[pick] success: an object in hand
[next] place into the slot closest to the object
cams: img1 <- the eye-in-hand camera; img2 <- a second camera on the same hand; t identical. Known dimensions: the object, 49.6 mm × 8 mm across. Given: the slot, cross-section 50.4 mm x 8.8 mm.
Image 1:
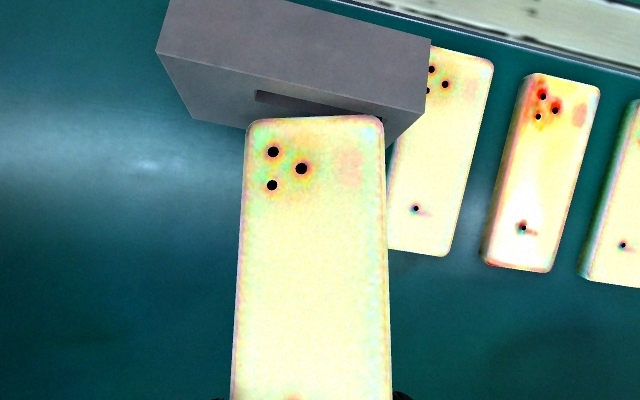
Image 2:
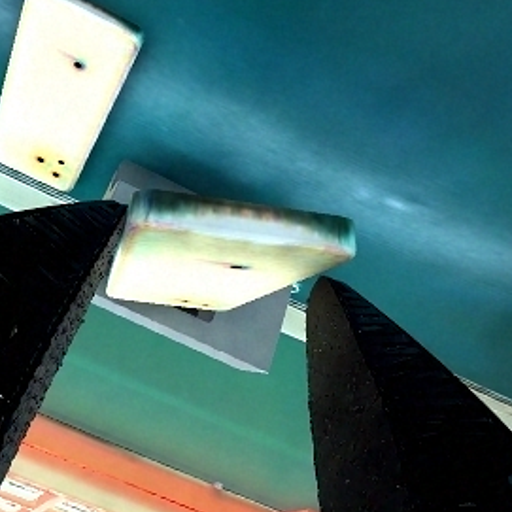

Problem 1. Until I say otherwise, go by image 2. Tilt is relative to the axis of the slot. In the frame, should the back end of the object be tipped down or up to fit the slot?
down

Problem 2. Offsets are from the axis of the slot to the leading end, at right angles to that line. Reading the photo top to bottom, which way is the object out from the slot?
Toward the bottom

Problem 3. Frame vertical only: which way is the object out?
Toward the bottom

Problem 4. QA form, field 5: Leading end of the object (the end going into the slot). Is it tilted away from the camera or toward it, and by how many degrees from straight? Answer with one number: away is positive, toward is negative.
7°

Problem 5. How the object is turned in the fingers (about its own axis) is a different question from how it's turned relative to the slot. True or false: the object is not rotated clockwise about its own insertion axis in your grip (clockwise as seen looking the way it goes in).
True

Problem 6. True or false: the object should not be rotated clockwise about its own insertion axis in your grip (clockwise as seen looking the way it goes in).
False

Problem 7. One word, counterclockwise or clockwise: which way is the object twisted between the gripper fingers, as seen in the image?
counterclockwise

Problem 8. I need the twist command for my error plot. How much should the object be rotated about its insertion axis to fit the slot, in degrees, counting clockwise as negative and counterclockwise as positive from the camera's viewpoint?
-16°
